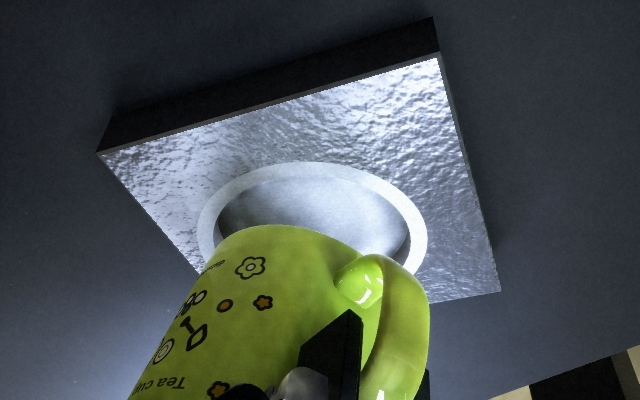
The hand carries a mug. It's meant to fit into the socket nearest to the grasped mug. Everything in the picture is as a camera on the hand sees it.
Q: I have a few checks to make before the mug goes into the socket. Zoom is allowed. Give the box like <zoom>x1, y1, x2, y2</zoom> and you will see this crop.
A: <zoom>180, 50, 530, 400</zoom>
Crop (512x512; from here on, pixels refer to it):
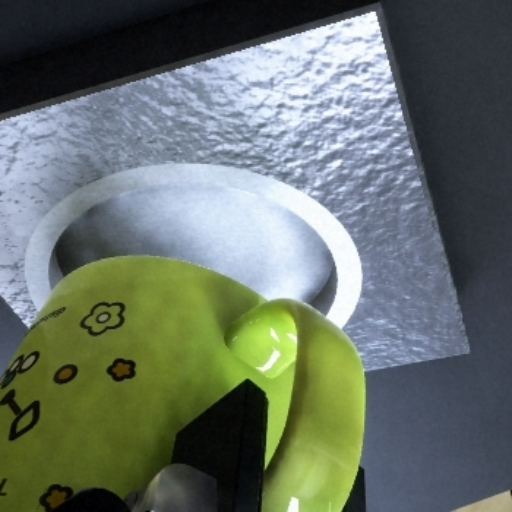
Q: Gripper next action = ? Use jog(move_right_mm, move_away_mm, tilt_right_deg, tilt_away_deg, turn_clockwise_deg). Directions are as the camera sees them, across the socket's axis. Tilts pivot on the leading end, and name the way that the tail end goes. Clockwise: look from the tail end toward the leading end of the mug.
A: jog(3.0, -12.6, 14, 4, 0)
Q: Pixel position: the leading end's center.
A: (178, 359)
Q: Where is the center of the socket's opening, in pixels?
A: (192, 287)
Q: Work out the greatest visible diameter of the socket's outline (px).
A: 289 px
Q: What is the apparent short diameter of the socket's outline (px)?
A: 185 px
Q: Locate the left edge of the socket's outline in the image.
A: (48, 279)
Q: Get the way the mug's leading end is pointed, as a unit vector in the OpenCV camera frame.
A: [0.26, -0.64, 0.72]
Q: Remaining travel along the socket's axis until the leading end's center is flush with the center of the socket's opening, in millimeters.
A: 16.8 mm
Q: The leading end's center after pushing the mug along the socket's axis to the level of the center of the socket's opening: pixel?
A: (181, 313)
